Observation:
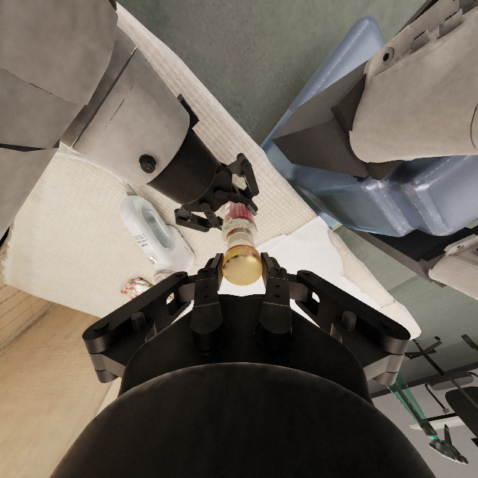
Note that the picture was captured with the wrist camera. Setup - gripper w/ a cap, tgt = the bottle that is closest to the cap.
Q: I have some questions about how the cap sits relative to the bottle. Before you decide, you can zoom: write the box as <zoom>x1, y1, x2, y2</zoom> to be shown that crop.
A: <zoom>200, 220, 300, 320</zoom>
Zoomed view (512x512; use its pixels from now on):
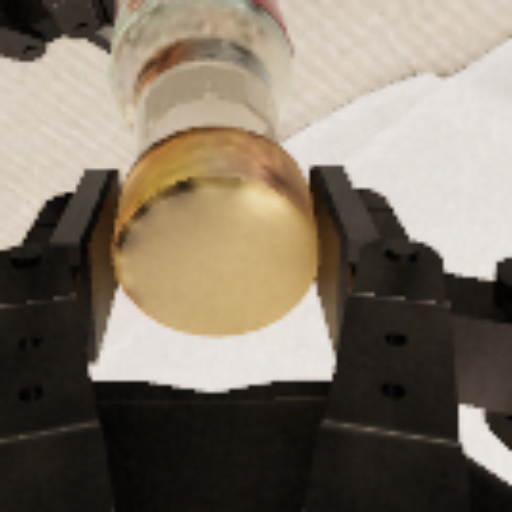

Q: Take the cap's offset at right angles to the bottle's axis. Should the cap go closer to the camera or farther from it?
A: Farther

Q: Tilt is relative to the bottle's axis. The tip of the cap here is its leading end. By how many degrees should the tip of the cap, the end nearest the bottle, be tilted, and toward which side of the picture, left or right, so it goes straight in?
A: 4° to the left

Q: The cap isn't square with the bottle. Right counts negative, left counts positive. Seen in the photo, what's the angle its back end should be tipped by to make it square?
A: -4°
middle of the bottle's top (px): (208, 155)
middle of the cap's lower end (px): (215, 206)
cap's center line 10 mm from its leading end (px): (215, 236)
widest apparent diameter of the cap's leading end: 191 px
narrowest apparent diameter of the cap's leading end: 154 px
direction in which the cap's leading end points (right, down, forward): [0.02, -0.49, 0.87]
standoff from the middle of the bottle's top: 0.0234 m
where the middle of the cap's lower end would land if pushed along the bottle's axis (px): (209, 143)
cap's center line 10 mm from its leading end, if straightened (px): (218, 237)
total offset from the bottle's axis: 0.0033 m
